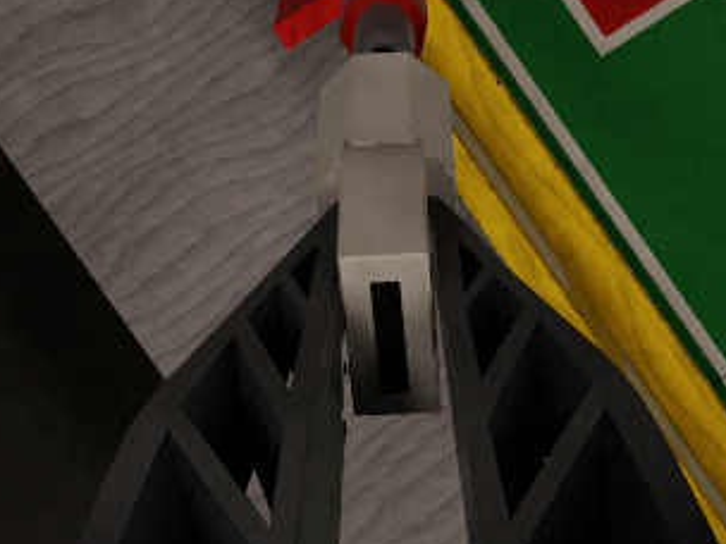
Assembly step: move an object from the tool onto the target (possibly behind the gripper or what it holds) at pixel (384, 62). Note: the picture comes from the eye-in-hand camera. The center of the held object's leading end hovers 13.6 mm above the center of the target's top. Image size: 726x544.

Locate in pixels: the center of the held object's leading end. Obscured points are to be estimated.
(385, 106)

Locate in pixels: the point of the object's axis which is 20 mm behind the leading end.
(387, 216)

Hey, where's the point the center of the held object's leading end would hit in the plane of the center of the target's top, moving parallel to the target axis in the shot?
(385, 67)

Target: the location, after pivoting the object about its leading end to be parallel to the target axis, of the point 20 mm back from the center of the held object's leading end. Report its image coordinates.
(386, 176)

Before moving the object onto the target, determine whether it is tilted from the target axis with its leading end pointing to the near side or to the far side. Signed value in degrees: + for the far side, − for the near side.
-14

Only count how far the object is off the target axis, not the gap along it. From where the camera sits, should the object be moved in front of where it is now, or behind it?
in front

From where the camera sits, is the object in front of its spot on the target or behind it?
behind

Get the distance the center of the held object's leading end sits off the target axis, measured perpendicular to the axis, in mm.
0.7
